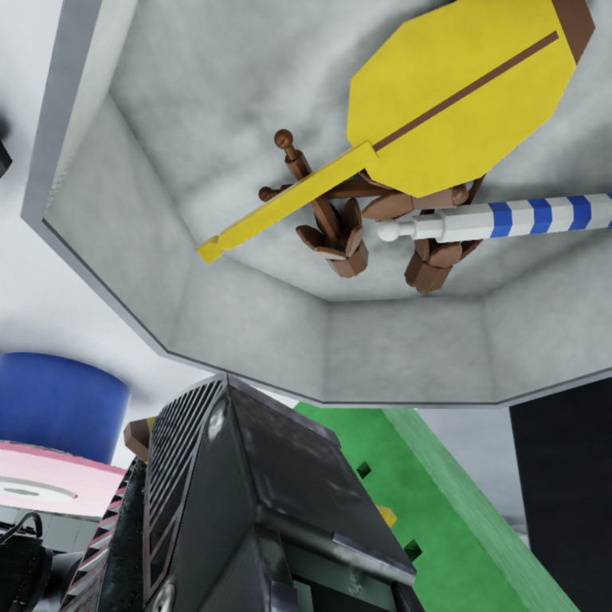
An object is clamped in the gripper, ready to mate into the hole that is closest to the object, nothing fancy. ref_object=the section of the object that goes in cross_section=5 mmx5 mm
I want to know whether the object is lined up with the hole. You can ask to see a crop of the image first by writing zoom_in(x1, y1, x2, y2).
zoom_in(340, 450, 450, 560)
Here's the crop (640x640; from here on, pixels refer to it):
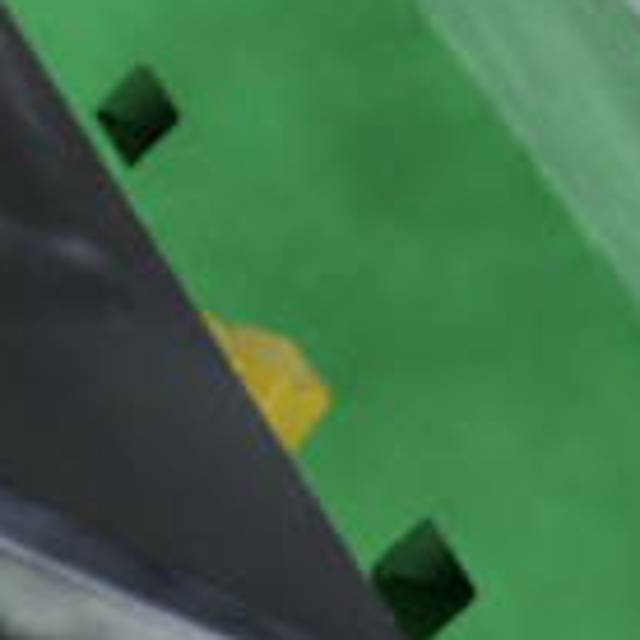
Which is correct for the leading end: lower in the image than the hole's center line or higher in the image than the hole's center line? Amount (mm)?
higher, 7.8 mm
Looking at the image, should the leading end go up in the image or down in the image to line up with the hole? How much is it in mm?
down, 7.8 mm
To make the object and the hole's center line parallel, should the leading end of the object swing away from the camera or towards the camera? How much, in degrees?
away, 7°
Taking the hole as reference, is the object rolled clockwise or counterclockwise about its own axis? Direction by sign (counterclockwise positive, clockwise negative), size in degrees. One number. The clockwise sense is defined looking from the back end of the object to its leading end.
8
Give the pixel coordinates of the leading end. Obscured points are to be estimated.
(289,400)
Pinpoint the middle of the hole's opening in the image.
(421,583)
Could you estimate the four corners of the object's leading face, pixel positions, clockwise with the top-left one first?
(290,338), (336,398), (288,464), (243,402)
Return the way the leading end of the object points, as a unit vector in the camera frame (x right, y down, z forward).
[0.73, 0.44, 0.52]
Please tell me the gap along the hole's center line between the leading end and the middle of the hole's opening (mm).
15.4 mm
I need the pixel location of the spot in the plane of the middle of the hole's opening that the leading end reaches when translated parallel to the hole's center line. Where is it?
(420,442)
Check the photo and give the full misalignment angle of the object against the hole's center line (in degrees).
7°
